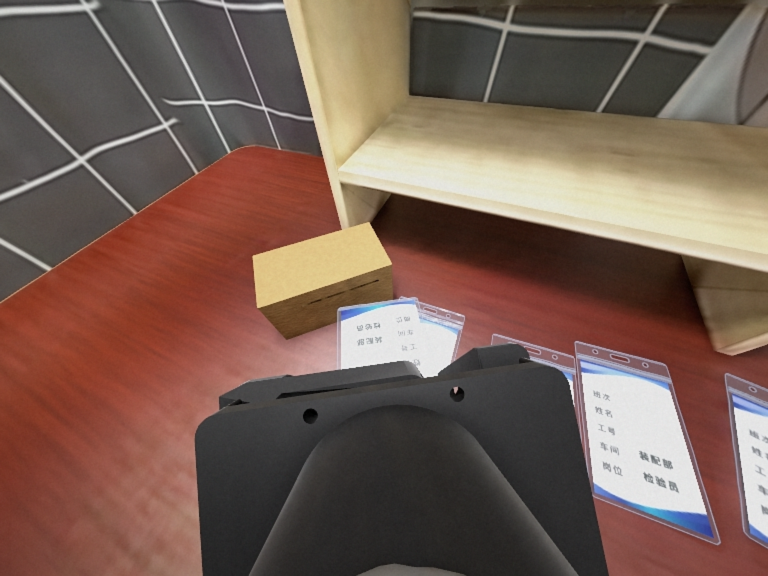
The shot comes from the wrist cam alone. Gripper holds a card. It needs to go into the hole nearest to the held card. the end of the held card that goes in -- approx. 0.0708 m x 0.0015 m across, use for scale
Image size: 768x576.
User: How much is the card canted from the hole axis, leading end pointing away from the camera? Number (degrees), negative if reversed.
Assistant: 6
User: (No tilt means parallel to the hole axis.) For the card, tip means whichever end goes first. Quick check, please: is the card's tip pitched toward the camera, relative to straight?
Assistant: No
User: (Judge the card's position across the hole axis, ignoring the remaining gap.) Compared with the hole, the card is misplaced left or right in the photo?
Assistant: Right
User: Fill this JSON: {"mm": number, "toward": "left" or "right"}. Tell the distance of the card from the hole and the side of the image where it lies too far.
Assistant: {"mm": 27, "toward": "right"}
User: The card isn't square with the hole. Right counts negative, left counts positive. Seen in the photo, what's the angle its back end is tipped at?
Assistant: 14°
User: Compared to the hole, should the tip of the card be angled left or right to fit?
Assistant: Left.
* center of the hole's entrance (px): (341, 292)
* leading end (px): (377, 302)
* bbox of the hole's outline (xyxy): [301, 279, 378, 306]
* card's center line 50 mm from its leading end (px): (384, 354)
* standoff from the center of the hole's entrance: 21 mm
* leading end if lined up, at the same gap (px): (347, 311)
